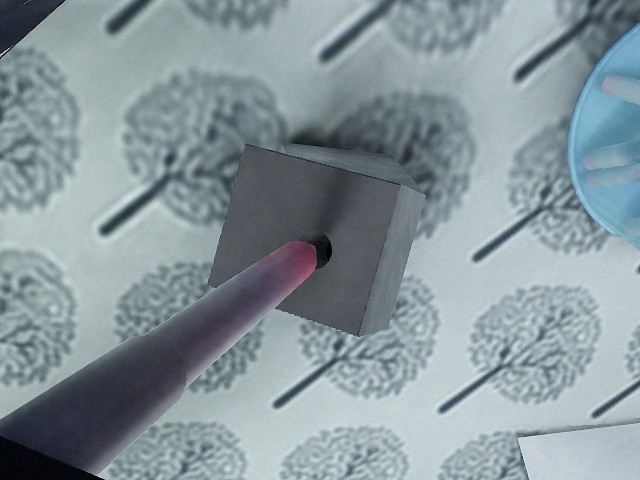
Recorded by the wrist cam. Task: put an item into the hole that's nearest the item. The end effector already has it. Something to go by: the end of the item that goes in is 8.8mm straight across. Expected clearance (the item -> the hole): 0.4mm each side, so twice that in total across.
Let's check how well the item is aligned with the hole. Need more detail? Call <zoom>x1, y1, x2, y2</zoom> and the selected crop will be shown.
<zoom>230, 180, 340, 290</zoom>
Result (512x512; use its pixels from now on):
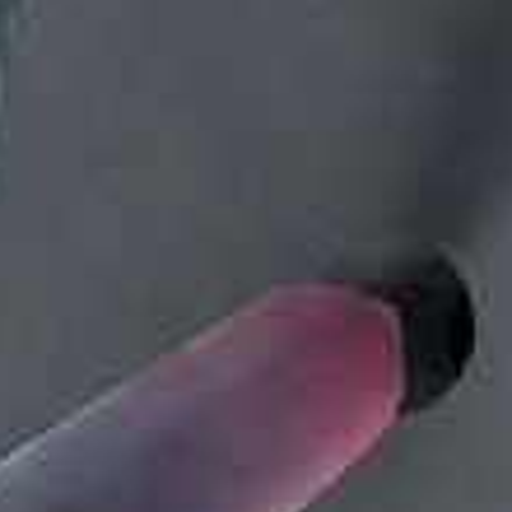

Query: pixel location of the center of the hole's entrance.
(389,326)

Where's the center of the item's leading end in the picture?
(382,320)

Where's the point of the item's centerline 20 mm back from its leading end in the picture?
(296,386)

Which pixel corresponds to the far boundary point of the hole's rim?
(304,320)

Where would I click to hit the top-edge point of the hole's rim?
(395,235)

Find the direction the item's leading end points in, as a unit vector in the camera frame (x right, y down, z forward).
[0.19, -0.14, 0.97]

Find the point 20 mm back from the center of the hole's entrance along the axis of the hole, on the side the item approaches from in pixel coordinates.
(244,316)

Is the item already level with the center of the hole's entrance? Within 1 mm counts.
Yes

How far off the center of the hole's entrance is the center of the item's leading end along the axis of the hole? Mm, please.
0.6 mm

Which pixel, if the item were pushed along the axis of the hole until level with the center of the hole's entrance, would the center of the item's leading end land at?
(386,321)

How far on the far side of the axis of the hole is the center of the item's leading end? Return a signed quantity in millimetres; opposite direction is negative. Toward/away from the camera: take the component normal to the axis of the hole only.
0.2

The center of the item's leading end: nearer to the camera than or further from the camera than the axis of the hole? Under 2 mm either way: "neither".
neither

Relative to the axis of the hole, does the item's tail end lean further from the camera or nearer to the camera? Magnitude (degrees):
9 degrees nearer

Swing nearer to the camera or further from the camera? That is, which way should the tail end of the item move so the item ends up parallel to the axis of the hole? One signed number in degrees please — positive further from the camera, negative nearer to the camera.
9

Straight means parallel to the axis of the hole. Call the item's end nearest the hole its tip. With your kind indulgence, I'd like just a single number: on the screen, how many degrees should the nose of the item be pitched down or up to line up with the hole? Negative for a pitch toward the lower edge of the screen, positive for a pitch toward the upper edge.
-10°

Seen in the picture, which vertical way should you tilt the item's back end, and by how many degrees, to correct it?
Up, 10°
